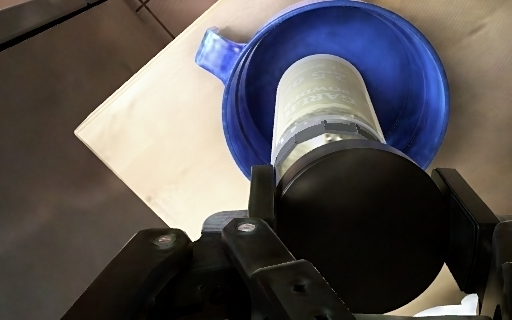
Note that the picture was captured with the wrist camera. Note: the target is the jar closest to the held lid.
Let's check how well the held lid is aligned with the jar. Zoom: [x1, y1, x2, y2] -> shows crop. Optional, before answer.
[200, 10, 510, 320]
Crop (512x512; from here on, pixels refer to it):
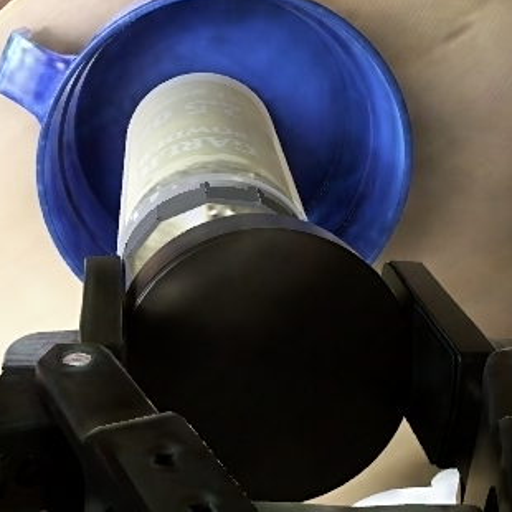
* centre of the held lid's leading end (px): x=252, y=347
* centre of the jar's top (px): x=219, y=289
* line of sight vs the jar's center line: 28°
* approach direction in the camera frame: [0.05, -0.42, 0.90]
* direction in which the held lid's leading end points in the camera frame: [0.00, -0.22, 0.97]
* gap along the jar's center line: 39.6 mm
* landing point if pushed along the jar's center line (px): x=232, y=255

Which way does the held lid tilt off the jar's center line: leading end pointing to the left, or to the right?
left

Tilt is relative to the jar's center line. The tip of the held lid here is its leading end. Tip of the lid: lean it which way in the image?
Right

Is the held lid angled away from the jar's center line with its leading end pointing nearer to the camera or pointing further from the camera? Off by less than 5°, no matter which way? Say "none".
further

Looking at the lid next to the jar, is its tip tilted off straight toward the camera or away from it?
Its tip is tilted off away from the camera.

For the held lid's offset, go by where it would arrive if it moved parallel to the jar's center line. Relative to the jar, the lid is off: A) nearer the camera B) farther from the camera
A

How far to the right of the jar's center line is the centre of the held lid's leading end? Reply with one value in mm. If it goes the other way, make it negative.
4.4
